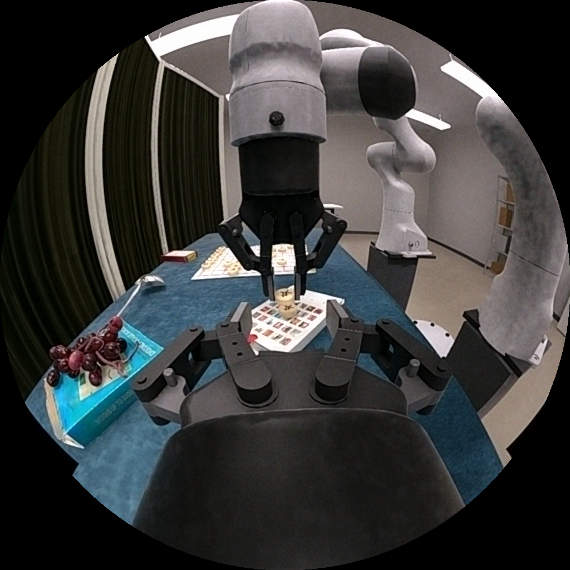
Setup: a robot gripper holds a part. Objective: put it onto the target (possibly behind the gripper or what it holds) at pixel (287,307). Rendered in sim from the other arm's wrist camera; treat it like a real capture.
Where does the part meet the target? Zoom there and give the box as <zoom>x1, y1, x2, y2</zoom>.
<zoom>230, 270, 330, 370</zoom>
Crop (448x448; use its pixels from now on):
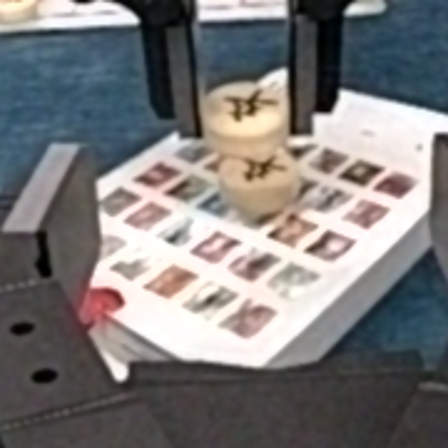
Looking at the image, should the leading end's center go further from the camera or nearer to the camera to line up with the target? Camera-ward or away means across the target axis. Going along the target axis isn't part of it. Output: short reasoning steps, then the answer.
Leading end at (246, 134), target at (258, 167)
Gap along the axis ≈ 21.7 mm
Pushed straight on, it lands at (248, 198)
Its miss has a component of 30.7 px nearer to the camera
Scale that way ≈ 1.84 px/mm
Offset = 30.7 / 1.84 = 16.7 mm
So: further
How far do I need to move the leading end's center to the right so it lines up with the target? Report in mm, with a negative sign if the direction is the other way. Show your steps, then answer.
Leading end at (246, 134), target at (258, 167)
Gap along the axis ≈ 21.7 mm
Pushed straight on, it lands at (248, 198)
Its miss has a component of 10.8 px to the left
Scale that way ≈ 3.33 px/mm
Offset = 10.8 / 3.33 = 3.2 mm
So: 3.2
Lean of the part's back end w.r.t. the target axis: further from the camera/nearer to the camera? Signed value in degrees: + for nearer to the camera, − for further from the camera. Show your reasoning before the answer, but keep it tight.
Leading end at (246, 134)
10 mm back along its center line: (245, 105)
If it were straight, that would be at (245, 103)
The difference has a component of 1.5 px nearer to the camera
At about 1.74 px/mm, that's 1.5 / 1.74 = 0.9 mm
Its back end leans asin(0.9 / 10) = 5° that way, so its leading end points further from the camera
So: 5
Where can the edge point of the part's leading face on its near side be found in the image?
(247, 162)
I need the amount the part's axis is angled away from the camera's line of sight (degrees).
55 deg
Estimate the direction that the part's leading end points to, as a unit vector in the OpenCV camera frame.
[0.03, 0.86, 0.51]
